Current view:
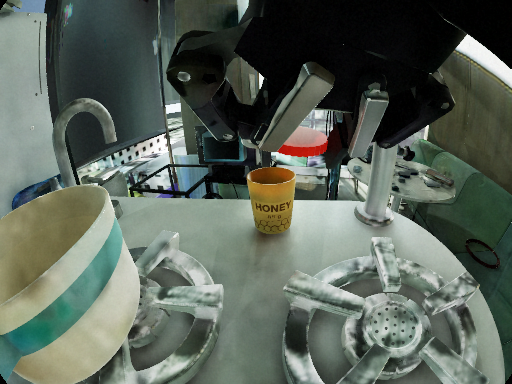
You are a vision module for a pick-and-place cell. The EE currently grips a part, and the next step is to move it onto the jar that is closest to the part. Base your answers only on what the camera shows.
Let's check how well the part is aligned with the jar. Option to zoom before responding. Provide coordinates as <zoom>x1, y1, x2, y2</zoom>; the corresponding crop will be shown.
<zoom>190, 90, 390, 290</zoom>
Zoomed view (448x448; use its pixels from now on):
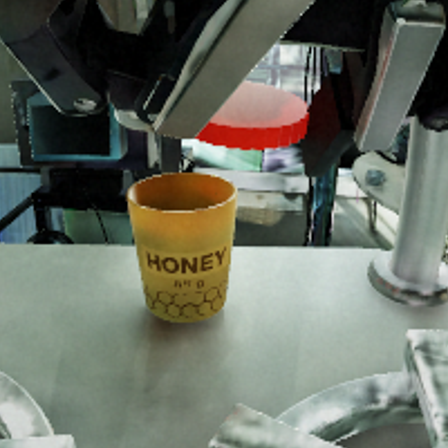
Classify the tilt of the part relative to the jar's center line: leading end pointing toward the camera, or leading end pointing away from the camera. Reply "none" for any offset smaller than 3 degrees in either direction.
Away
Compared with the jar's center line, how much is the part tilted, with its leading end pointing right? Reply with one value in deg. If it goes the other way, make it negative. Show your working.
Leading end at (239, 120)
10 mm back along its center line: (241, 95)
If it were straight, that would be at (239, 93)
The difference has a component of 1.8 px right
At about 2.78 px/mm, that's 1.8 / 2.78 = 0.6 mm
Its top leans asin(0.6 / 10) = 3° that way, so its leading end points left
Final answer: -3
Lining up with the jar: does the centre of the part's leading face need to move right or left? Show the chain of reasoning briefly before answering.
Leading end at (239, 120), jar at (181, 189)
Gap along the axis ≈ 30.0 mm
Pushed straight on, it lands at (238, 196)
Its miss has a component of 56.9 px right
Scale that way ≈ 2.53 px/mm
Offset = 56.9 / 2.53 = 22.5 mm
Final answer: Left
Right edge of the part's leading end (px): (306, 125)
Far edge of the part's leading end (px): (236, 97)
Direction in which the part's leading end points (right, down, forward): [0.01, 0.81, 0.58]
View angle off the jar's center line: 69 degrees
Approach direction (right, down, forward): [0.06, 0.90, 0.43]
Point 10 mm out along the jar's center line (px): (181, 166)
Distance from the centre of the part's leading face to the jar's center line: 23.9 mm
